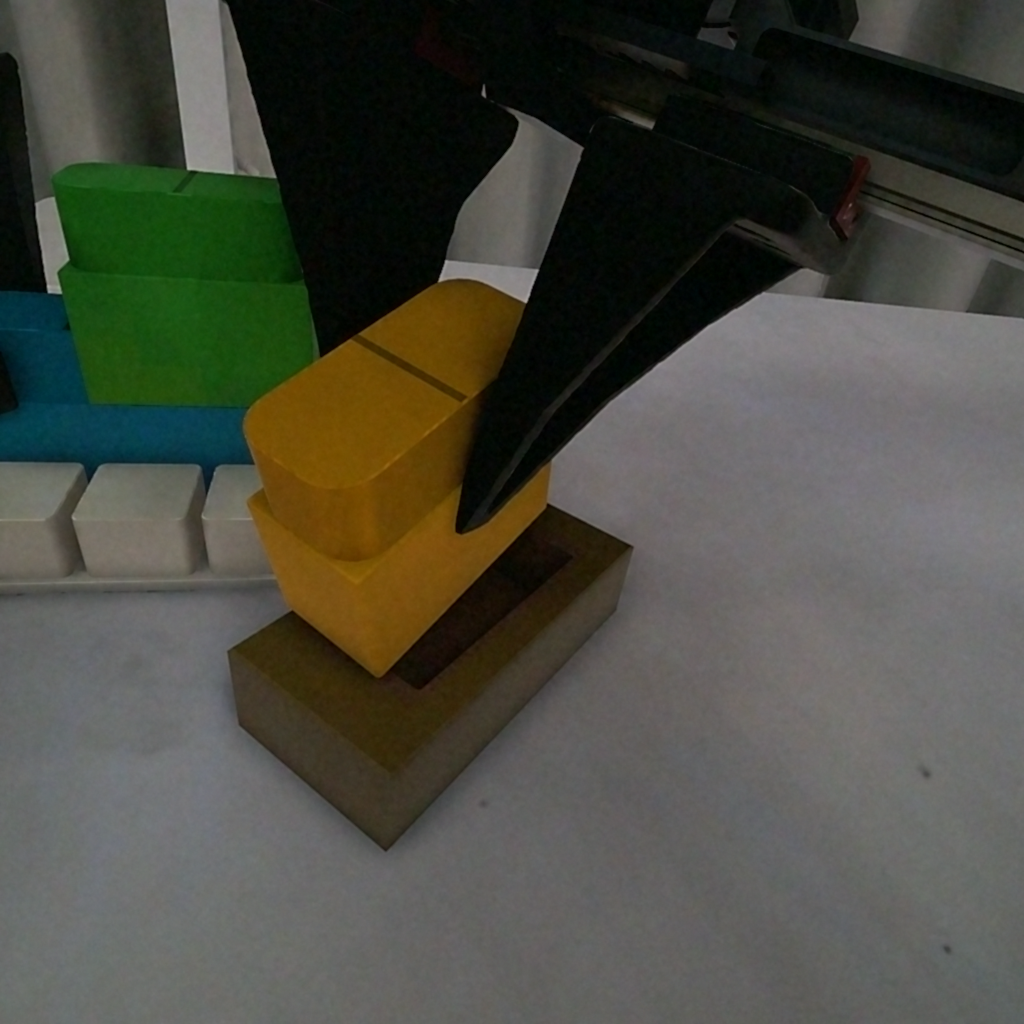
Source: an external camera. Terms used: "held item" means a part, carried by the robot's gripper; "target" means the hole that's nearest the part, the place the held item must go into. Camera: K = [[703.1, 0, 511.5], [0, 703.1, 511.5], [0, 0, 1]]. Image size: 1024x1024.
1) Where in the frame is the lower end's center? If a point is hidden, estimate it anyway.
(424, 552)
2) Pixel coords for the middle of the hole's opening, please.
(457, 585)
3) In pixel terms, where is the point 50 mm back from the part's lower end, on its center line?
(410, 398)
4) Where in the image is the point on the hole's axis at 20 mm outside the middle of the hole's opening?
(464, 522)
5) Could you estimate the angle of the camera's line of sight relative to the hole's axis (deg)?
49 degrees
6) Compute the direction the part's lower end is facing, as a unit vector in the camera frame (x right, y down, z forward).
[-0.05, 0.62, 0.78]
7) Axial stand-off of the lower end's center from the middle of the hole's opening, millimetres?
10.8 mm
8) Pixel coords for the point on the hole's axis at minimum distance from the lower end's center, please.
(461, 552)
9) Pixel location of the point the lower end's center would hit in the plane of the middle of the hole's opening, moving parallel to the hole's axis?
(422, 585)
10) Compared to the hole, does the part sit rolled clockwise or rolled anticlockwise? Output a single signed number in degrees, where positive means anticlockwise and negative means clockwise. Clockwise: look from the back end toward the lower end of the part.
0
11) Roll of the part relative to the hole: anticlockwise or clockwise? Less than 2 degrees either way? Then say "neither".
neither
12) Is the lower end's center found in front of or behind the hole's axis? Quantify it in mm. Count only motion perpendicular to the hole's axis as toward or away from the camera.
in front, 1.1 mm
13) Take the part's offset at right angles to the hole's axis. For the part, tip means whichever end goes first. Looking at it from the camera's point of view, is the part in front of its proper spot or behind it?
front
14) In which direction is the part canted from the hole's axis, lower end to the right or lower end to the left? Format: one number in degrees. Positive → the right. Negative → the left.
5
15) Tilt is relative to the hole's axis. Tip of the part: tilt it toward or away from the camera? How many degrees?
Toward, 16°
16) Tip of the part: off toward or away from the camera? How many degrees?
Away, 16°
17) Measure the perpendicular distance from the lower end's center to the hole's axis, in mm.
8.9 mm
